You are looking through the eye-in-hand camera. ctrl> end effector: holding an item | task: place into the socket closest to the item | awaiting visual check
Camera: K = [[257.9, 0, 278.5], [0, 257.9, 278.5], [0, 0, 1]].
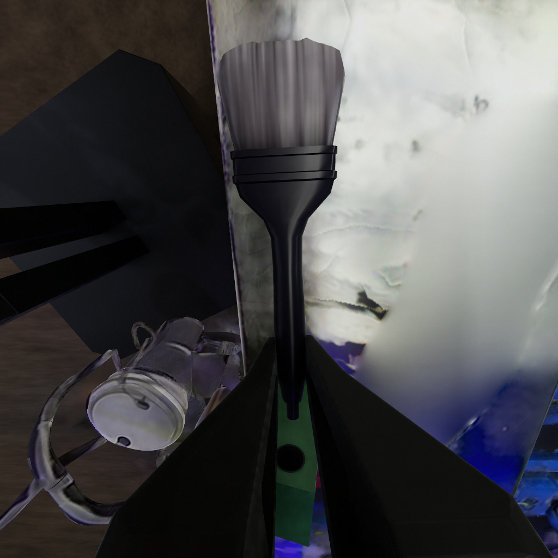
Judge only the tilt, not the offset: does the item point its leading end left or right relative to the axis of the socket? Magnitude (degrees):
Right, 5°

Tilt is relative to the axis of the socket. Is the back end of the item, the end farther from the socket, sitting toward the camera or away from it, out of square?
Away from it
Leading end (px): x=293, y=415
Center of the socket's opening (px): x=289, y=457
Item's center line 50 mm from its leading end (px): x=289, y=312
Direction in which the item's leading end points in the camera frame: [0.05, 0.96, 0.28]
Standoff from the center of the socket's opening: 27 mm
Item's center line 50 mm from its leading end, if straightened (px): x=299, y=315
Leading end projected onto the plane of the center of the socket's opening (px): x=290, y=458
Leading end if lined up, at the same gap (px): x=292, y=414
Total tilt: 5°
